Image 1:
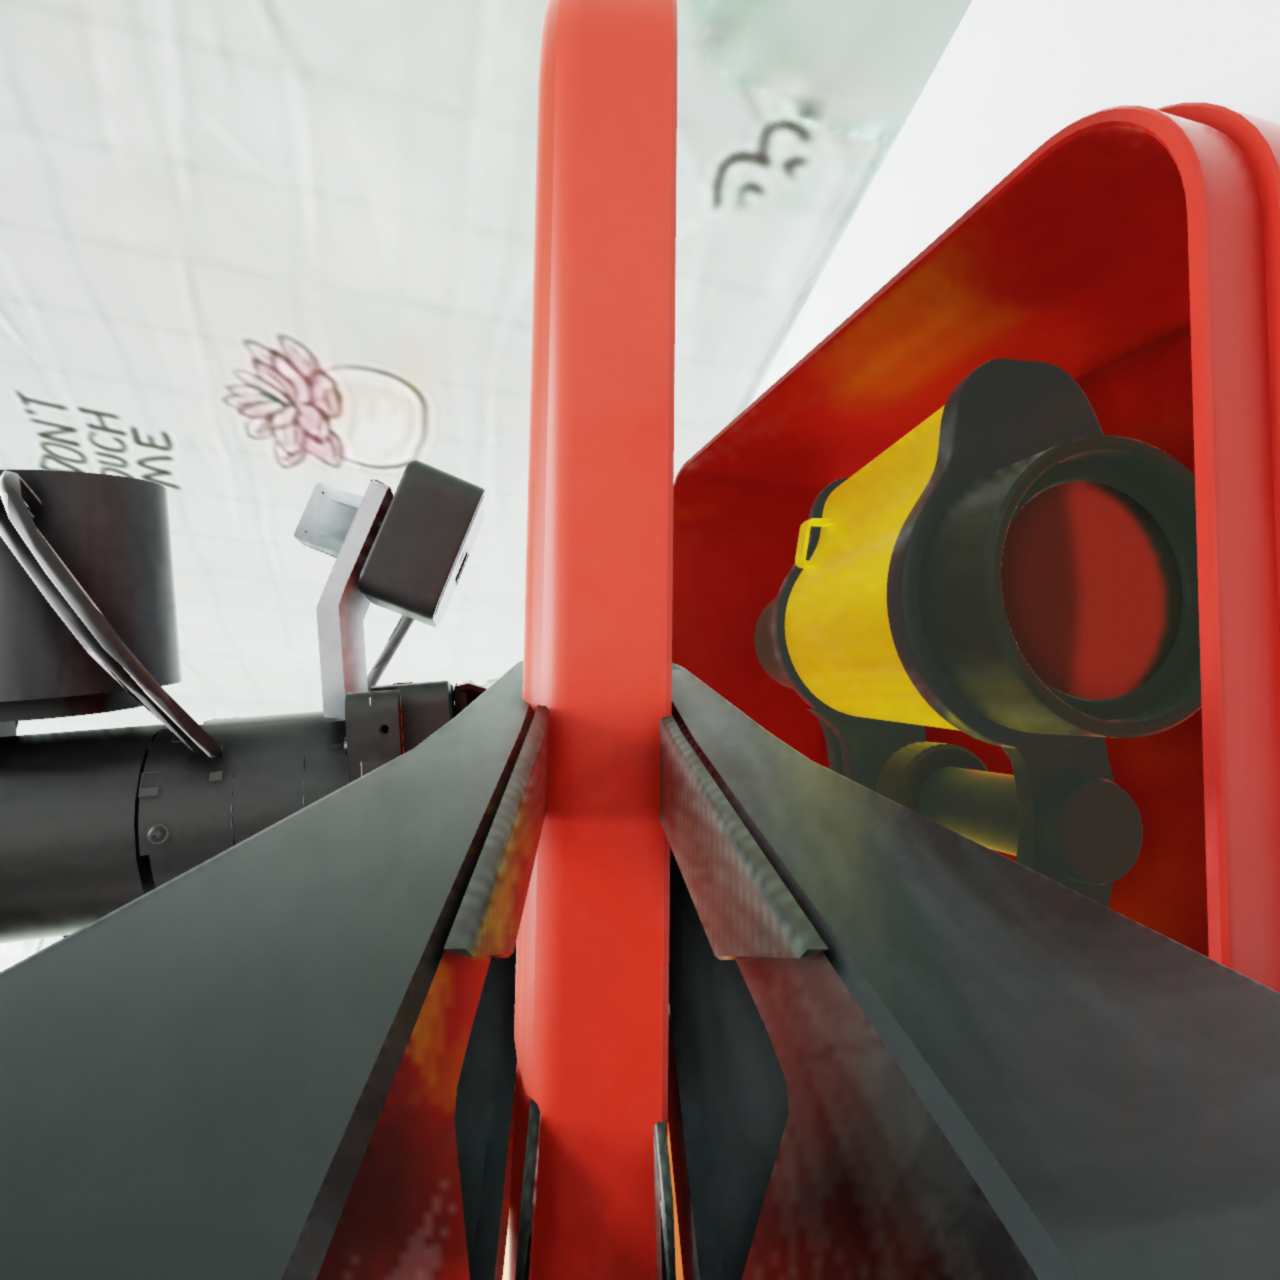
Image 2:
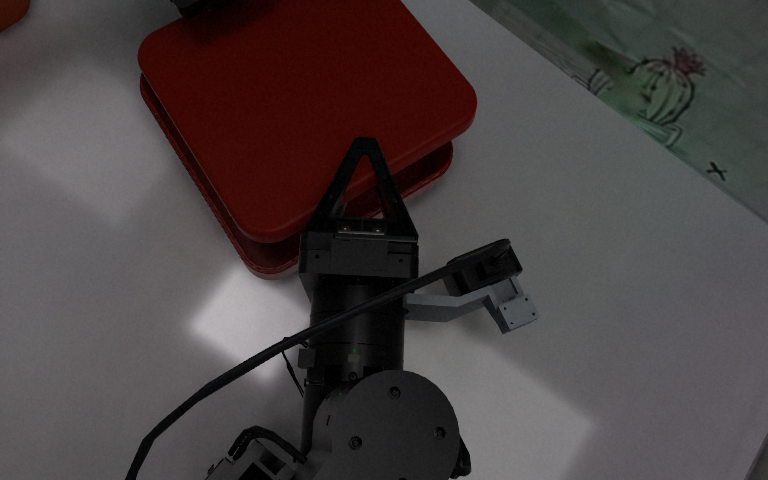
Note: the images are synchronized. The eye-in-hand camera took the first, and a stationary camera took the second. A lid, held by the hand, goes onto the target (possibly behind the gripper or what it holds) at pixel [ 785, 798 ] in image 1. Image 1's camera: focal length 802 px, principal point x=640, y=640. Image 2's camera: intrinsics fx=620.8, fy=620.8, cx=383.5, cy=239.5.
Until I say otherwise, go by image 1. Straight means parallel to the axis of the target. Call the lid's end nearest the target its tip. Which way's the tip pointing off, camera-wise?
Toward the camera.

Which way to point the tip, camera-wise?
Away from the camera.

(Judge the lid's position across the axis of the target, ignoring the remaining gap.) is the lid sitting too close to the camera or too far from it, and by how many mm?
too far from the camera, 8 mm

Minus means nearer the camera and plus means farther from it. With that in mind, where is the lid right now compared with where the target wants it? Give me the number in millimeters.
+8 mm

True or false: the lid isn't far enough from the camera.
False

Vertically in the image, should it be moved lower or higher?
Lower
